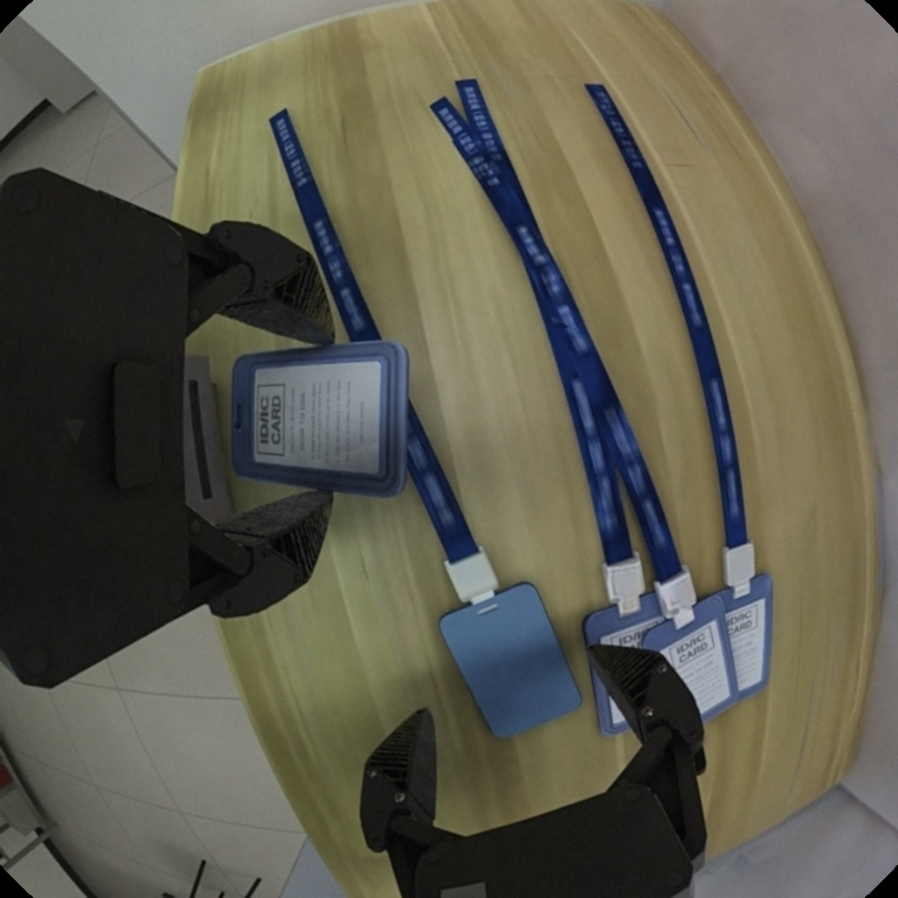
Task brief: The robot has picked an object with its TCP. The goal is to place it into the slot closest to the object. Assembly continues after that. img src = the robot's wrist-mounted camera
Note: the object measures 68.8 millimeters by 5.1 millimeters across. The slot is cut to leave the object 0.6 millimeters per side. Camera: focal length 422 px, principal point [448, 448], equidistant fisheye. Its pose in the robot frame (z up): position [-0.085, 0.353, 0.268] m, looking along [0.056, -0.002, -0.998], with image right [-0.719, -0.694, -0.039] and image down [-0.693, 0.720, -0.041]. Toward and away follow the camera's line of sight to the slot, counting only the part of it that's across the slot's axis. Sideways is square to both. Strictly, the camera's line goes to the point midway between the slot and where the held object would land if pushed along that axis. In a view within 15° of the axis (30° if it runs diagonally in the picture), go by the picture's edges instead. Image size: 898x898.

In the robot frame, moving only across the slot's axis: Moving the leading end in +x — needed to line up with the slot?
No

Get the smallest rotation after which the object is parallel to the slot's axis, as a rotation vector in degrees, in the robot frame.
[-6, 14, 13]

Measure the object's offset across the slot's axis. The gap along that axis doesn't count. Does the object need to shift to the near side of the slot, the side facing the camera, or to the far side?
near

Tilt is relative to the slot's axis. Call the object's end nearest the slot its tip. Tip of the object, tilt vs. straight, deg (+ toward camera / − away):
5°

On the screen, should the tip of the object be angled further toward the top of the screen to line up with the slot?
No

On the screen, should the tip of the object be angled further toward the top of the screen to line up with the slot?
No

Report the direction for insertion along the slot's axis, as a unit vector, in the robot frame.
[0.47, 0.70, -0.53]
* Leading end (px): [233, 416]
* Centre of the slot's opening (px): [198, 438]
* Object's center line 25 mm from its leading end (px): [262, 416]
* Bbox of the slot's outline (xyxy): [188, 379, 212, 500]
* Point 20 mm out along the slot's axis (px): [211, 429]
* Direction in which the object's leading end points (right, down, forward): [-0.94, -0.06, 0.35]
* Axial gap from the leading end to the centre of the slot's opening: 15.2 mm
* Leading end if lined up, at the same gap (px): [208, 431]
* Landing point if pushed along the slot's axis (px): [222, 422]
